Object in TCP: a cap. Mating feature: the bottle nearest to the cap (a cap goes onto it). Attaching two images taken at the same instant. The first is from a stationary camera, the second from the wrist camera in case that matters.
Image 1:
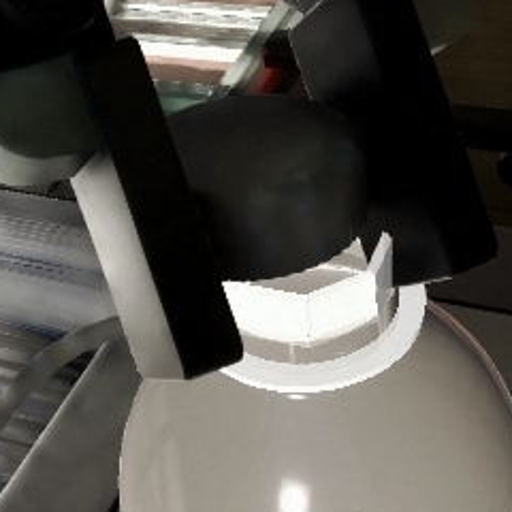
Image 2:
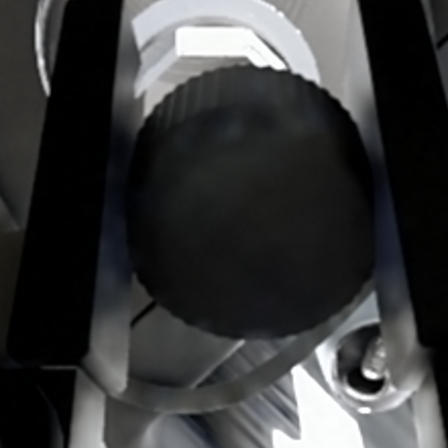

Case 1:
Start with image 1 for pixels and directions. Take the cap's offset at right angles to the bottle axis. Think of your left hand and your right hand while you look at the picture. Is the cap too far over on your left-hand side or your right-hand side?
It's too far over on the left-hand side.
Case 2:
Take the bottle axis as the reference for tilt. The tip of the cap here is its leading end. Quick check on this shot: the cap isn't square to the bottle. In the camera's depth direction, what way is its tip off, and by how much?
Toward the camera, 7°
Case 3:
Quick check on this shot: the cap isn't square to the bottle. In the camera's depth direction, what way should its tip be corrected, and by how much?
Away from the camera, 7°
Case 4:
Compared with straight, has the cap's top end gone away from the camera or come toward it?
Away
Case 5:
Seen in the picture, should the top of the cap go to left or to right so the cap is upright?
left
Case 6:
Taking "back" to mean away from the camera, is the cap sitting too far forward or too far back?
too far back
